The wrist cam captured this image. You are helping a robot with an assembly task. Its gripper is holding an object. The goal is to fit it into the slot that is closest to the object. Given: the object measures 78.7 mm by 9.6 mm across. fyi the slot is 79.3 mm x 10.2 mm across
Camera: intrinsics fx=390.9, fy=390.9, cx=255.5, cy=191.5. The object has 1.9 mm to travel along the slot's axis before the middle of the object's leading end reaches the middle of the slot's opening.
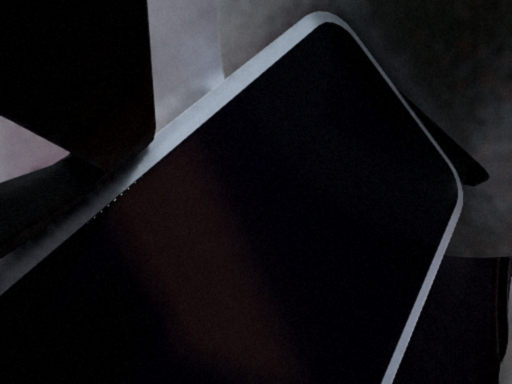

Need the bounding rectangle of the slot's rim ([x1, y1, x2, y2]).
[304, 19, 489, 186]
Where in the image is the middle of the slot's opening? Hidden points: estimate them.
[395, 105]
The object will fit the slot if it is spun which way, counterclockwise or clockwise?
counterclockwise
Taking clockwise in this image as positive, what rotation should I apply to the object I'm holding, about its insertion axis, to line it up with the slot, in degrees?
-11°
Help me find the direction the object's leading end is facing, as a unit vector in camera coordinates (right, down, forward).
[0.55, -0.63, 0.55]
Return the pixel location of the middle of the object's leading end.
[395, 103]
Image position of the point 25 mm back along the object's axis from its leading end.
[365, 146]
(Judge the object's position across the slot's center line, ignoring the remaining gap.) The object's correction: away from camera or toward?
Away from the camera.
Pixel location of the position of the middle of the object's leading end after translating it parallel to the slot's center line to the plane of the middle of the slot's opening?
[397, 100]
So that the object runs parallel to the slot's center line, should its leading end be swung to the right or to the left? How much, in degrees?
1 deg left
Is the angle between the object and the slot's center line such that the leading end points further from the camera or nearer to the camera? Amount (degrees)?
1 deg further
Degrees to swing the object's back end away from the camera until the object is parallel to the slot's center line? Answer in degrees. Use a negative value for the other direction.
1
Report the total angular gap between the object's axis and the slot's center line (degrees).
2
